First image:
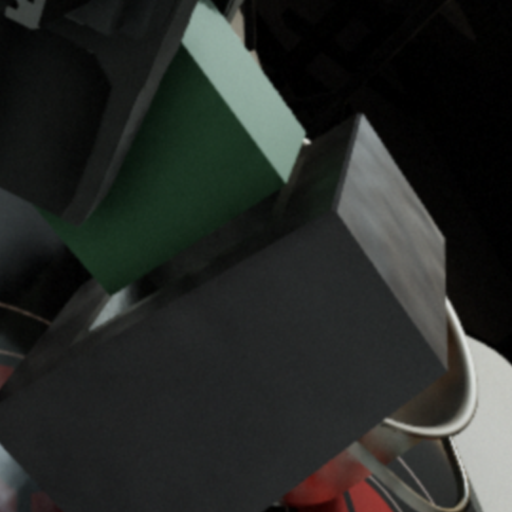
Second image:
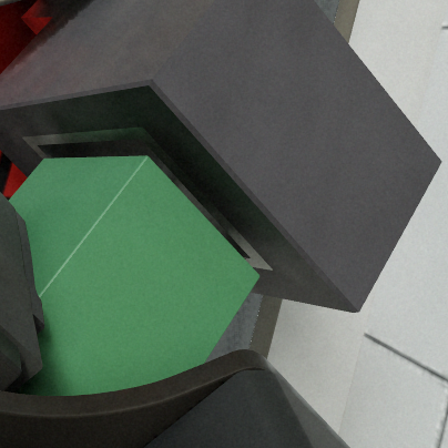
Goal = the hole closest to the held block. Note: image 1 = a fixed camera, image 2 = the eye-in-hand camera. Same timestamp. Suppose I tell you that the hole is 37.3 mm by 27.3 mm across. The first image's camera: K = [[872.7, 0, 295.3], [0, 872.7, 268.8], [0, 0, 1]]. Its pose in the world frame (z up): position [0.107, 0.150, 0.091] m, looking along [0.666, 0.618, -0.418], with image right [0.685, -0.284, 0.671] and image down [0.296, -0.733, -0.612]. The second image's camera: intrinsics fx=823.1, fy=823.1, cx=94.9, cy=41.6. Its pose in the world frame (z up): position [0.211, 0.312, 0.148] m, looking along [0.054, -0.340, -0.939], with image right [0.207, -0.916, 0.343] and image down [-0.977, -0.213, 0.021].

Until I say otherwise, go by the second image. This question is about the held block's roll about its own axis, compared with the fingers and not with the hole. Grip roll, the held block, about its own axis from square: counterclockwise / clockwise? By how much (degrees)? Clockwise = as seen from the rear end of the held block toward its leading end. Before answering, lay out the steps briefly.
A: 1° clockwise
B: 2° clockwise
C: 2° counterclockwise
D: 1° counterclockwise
Across its leading end, its midline runs from [89, 156] to [192, 263]
Square in the fingers, that would run from [90, 156] to [191, 263]
So it's rolled about 2° counterclockwise
So: C
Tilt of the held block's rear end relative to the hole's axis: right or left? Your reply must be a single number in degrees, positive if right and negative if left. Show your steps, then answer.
Leading end at [142, 211]
20 mm back along its center line: [67, 311]
If it were straight, that would be at [68, 311]
The difference has a component of 0.9 px left
At about 6.61 px/mm, that's 0.9 / 6.61 = 0.1 mm
Its rear end leans asin(0.1 / 20) = 0° that way
So: 0
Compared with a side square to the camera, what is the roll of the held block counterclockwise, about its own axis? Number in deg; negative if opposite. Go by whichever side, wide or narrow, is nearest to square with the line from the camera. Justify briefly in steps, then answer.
Across its leading end, its midline runs from [89, 156] to [192, 263]
Square to the camera, that would run from [79, 161] to [207, 261]
So it's rolled about 25° clockwise
So: -25
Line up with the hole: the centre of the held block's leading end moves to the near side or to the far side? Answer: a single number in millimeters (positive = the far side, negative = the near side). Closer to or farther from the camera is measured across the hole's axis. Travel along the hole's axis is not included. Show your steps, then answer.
The second image: leading end at [142, 211], hole at [134, 196]
The first image: leading end at [212, 212], hole at [192, 246]
Let g be the gap along the axis, d the offset away from the second image's camera, and s the offset to the right in the second image
s ≈ 2.5 mm
In the second image it looks 1.0 mm out along the axis: 0.95 g + 0.33 d = 1.0
In the first image it looks 6.2 mm across the axis (right is positive): -1.0 d - 0.01 s = 6.2
Solving: g = 3.2 mm, d = -6.2 mm
So: 6.2
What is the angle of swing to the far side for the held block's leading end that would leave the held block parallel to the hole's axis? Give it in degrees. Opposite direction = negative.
1
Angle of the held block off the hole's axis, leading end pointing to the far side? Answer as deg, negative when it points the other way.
-1
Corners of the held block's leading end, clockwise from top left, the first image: [153, 234], [307, 133], [286, 184], [110, 297]
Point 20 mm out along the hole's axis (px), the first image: [121, 153]
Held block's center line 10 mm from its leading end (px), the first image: [176, 165]
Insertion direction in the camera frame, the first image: [0.56, 0.77, 0.29]
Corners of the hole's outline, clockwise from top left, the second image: [36, 145], [140, 138], [251, 258], [129, 240]
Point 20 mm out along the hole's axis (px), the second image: [63, 290]
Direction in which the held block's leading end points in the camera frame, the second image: [0.60, -0.68, 0.42]
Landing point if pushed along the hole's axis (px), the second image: [153, 196]
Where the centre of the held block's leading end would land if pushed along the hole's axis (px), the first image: [223, 227]
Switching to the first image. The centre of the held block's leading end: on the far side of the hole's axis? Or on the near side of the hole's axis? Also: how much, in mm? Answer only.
2.5 mm to the near side
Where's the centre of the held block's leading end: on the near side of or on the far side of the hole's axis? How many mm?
2.5 mm to the near side
